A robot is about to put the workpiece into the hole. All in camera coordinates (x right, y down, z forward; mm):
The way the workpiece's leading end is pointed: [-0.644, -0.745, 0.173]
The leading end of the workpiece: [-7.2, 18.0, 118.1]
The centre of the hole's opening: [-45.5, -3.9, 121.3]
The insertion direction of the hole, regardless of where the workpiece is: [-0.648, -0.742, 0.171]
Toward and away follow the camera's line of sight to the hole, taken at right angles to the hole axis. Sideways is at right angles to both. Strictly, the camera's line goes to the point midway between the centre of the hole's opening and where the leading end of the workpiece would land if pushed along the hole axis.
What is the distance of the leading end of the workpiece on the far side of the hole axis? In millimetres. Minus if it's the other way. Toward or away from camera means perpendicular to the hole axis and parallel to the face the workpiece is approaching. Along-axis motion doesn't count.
+0.9

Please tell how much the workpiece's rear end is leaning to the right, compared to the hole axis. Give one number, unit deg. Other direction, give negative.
-0.3

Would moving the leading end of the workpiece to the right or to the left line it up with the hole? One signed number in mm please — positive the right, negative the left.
-15.0
